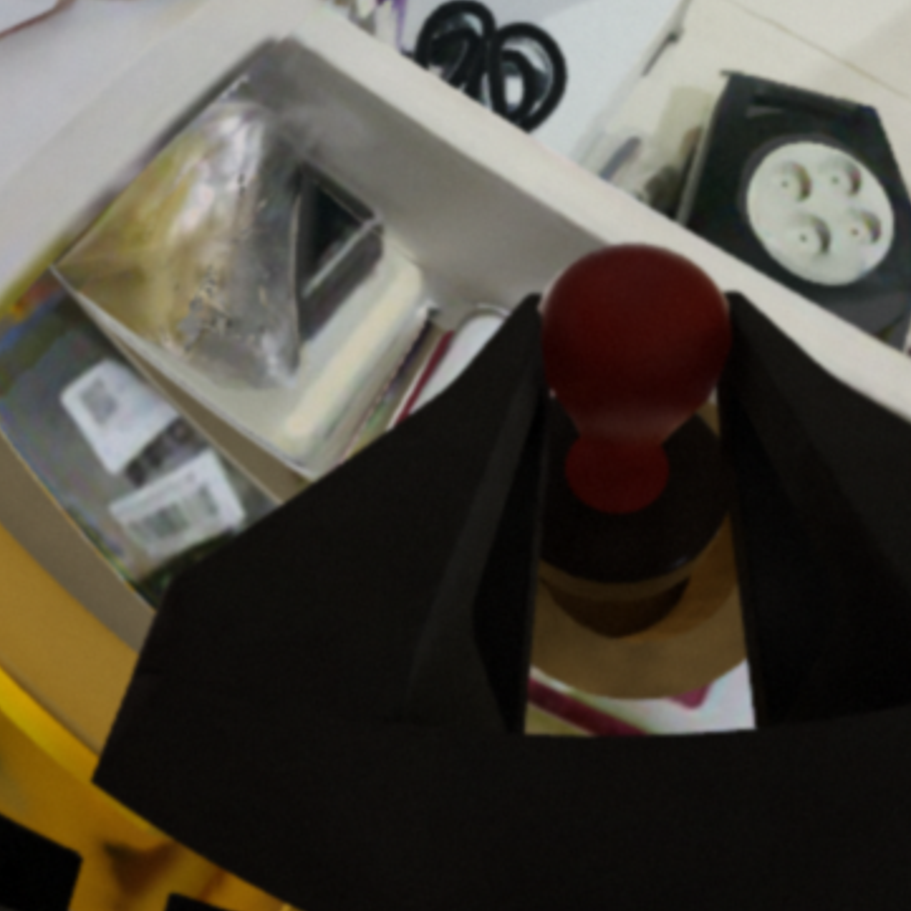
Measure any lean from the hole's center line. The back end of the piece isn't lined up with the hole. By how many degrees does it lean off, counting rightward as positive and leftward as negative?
-9.2°
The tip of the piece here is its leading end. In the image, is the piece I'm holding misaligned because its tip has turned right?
Yes
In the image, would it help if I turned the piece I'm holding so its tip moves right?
No
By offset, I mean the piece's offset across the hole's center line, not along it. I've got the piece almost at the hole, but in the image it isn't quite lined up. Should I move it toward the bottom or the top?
bottom
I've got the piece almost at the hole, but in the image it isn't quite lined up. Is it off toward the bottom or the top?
top
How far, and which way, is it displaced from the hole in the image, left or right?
8.4 mm left
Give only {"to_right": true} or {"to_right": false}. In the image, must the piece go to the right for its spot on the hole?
{"to_right": true}
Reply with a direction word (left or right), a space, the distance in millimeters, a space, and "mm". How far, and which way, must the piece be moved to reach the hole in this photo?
right 8.4 mm
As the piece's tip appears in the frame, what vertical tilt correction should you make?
Tip tilted up
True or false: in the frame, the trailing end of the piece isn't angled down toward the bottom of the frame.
True
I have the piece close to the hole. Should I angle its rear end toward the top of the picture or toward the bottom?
Bottom
